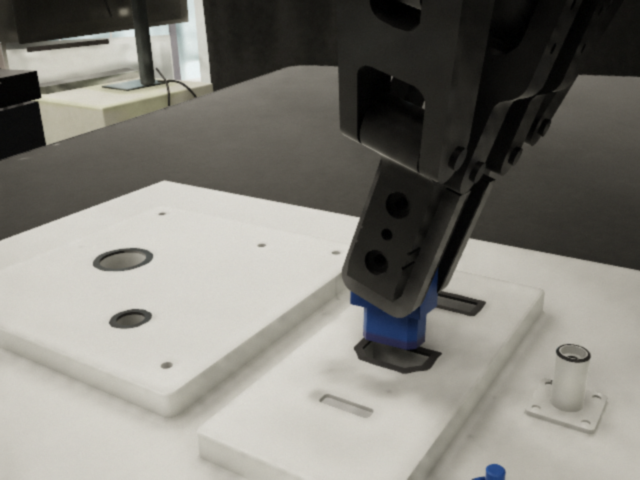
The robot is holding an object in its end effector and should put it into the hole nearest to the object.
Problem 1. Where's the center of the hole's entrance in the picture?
(392, 353)
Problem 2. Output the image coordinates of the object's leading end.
(392, 339)
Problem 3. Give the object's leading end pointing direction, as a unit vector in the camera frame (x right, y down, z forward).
[0.00, 0.96, 0.27]
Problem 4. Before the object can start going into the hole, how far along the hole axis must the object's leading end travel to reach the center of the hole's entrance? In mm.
2.7 mm
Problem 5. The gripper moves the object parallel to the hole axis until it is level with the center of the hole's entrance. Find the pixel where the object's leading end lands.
(391, 348)
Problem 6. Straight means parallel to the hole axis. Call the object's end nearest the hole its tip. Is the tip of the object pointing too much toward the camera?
Yes
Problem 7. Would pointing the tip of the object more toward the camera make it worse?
Yes
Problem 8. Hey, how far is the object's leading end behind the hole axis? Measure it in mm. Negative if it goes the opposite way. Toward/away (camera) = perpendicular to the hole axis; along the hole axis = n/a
3.0
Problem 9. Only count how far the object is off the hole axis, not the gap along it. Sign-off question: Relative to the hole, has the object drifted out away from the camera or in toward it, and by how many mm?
Out away from the camera, 3.0 mm
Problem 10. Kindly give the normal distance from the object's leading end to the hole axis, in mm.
3.1 mm
